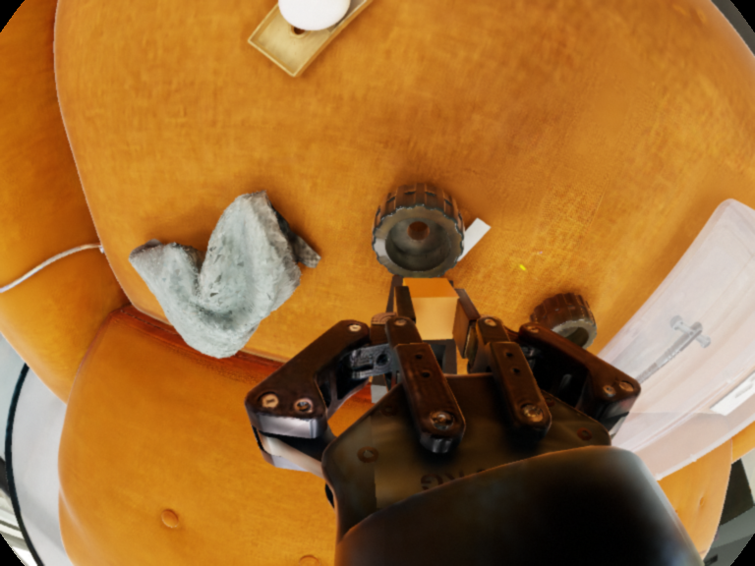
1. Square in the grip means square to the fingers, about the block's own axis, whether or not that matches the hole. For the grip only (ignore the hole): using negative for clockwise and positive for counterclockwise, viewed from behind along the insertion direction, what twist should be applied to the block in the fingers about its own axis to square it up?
-4°

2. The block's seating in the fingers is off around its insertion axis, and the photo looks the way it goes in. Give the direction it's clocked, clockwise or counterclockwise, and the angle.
counterclockwise, 4°

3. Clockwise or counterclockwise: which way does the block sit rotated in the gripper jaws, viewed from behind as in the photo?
Counterclockwise

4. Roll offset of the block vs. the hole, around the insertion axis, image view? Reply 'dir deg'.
ccw 13

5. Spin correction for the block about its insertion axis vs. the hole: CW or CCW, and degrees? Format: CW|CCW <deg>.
CW 13

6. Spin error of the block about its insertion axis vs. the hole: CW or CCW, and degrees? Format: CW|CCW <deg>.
CCW 13

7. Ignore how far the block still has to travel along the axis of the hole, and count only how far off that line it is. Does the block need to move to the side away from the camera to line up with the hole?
No

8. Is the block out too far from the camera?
Yes

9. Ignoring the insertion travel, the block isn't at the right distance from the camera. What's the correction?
Bring it closer to the camera.

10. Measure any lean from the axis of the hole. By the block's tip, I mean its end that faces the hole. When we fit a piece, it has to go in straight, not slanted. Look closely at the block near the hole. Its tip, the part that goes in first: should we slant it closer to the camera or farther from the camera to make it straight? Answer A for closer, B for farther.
B
